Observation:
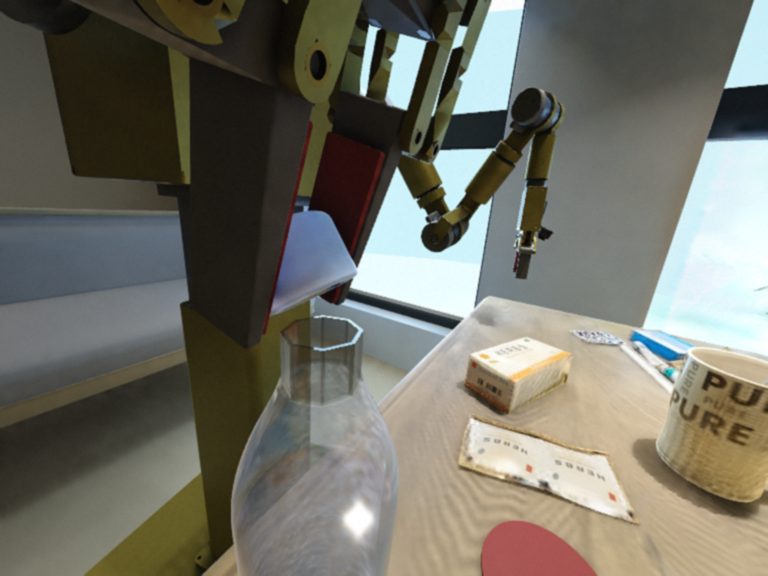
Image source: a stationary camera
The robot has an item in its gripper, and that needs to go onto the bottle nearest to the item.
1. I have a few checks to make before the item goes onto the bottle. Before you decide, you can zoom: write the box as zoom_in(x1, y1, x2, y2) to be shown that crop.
zoom_in(200, 190, 400, 390)
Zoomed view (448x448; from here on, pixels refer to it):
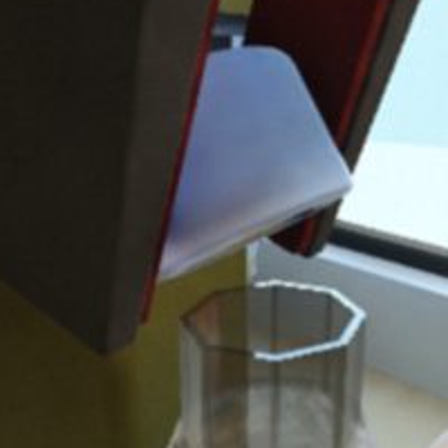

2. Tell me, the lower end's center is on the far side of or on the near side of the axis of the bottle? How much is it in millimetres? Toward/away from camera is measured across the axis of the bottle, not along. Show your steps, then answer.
Lower end at [256, 237], bottle at [275, 315]
Gap along the axis ≈ 11.3 mm
Pushed straight on, it lands at [255, 310]
Its miss has a component of 5.2 px to the far side
Scale that way ≈ 2.87 px/mm
Offset = 5.2 / 2.87 = 1.8 mm
So: Far side, 1.8 mm

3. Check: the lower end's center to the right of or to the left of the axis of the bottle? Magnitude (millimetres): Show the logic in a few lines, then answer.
Lower end at [256, 237], bottle at [275, 315]
Gap along the axis ≈ 11.3 mm
Pushed straight on, it lands at [255, 310]
Its miss has a component of 19.7 px left
Scale that way ≈ 7.0 px/mm
Offset = 19.7 / 7.0 = 2.8 mm
So: Left, 2.8 mm

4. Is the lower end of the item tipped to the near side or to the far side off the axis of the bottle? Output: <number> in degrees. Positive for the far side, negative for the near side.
-20

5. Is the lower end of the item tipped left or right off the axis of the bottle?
Right
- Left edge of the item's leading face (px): [148, 288]
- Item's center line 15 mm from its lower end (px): [210, 142]
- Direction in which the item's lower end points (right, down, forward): [0.43, 0.90, 0.03]
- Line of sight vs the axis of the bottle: 65 degrees
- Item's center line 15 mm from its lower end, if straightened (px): [258, 132]
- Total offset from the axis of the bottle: 3.4 mm
